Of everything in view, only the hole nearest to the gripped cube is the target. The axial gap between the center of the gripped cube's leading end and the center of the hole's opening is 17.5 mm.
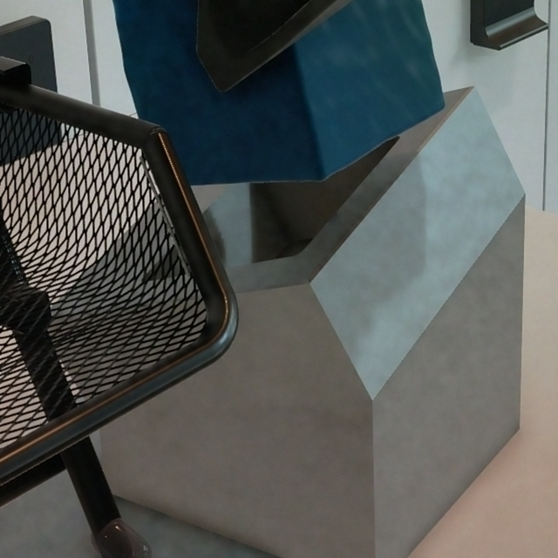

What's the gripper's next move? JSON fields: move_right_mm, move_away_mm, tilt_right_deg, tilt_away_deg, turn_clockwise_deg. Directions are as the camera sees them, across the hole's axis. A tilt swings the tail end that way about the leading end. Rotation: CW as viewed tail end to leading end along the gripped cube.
{"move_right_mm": -15.3, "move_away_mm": 17.0, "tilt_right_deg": -14, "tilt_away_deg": -3, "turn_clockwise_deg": -3}
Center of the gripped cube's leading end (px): (300, 147)
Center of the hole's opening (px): (270, 208)
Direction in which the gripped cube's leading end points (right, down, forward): [0.23, 0.92, 0.32]
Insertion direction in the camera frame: [0.44, 0.81, 0.38]
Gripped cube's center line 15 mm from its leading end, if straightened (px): (276, 99)
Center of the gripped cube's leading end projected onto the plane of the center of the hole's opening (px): (328, 201)
